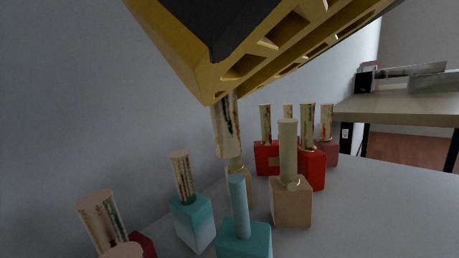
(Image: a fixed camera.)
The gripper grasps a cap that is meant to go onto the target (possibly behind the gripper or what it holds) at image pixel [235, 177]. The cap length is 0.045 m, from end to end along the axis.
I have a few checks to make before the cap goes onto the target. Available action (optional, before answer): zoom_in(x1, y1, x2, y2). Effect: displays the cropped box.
zoom_in(160, 80, 300, 220)
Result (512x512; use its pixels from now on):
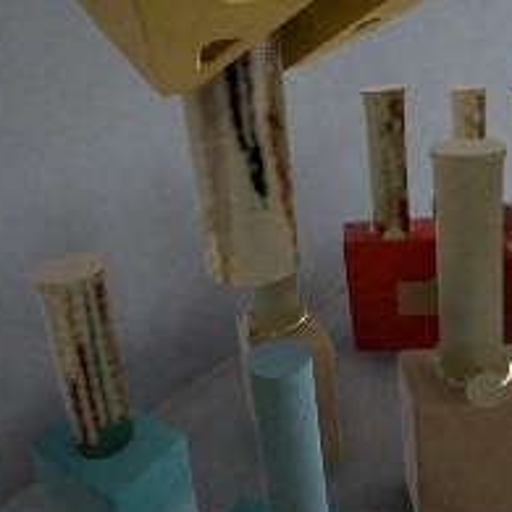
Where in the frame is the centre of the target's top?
[277, 357]
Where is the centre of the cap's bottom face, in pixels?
[253, 265]
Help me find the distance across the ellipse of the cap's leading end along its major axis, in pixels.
91
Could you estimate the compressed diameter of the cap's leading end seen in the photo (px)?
39
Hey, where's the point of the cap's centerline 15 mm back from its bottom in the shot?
[240, 159]
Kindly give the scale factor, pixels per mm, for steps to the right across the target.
7.0
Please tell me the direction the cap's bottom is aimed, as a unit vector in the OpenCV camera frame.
[0.11, 0.95, 0.28]
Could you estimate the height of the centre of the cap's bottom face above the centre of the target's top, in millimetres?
15
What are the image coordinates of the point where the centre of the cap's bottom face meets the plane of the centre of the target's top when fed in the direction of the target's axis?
[265, 357]
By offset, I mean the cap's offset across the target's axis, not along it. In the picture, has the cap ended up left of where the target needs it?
Yes
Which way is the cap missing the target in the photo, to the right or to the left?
It's missing it to the left.
